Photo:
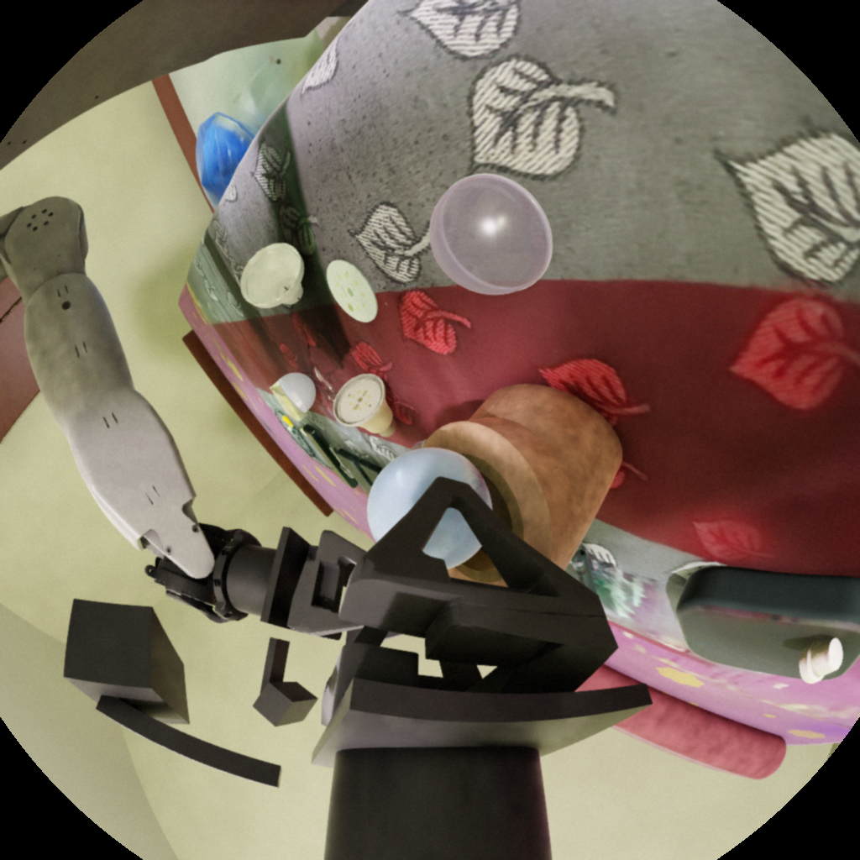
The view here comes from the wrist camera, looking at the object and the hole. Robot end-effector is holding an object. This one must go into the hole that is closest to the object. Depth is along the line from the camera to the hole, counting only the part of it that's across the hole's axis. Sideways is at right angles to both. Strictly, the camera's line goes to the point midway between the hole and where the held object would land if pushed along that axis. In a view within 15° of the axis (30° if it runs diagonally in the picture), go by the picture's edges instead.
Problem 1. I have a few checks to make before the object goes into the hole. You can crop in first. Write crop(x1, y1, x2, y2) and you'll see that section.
crop(350, 320, 630, 600)
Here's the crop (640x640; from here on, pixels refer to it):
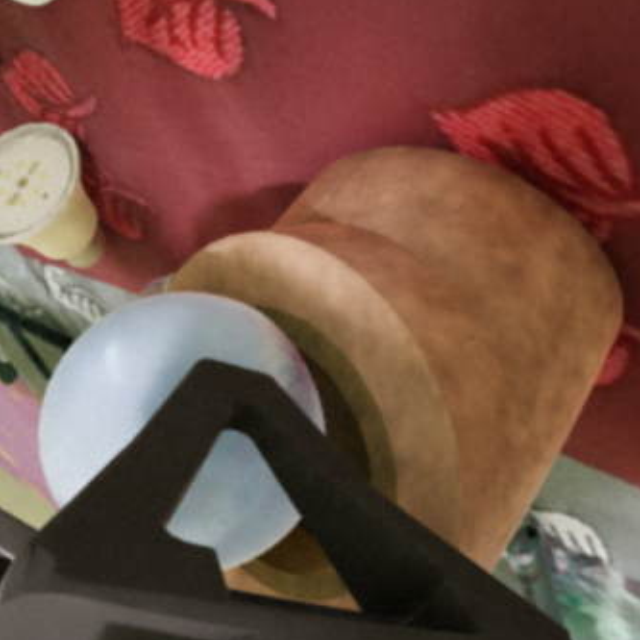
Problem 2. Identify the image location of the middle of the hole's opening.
(271, 458)
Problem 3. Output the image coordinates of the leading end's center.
(224, 421)
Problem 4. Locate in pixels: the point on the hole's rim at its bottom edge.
(314, 578)
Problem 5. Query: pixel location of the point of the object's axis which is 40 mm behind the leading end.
(75, 466)
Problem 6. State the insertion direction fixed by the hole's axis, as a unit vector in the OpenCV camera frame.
[0.79, -0.12, 0.60]
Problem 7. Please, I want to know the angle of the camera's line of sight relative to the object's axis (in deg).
47°
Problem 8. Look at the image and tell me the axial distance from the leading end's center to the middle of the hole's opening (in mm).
16.2 mm
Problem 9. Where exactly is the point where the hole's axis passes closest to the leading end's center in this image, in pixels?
(219, 478)
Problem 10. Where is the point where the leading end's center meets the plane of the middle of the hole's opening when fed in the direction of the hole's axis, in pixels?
(277, 403)
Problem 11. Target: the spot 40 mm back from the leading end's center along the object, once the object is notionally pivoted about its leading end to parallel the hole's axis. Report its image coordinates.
(65, 469)
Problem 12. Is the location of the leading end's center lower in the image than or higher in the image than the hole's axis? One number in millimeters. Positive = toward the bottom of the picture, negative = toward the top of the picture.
-11.9
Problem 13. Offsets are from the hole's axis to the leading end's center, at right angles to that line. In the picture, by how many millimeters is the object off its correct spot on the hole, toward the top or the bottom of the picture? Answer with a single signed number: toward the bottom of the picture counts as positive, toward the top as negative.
-11.9 mm
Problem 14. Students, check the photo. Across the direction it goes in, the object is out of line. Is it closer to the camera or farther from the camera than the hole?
Closer
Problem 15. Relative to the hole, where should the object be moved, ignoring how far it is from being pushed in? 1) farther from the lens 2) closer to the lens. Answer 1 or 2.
1
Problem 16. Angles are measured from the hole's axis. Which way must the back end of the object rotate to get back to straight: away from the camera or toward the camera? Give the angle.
Away from the camera, 6°
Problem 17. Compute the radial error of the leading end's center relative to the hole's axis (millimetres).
14.7 mm
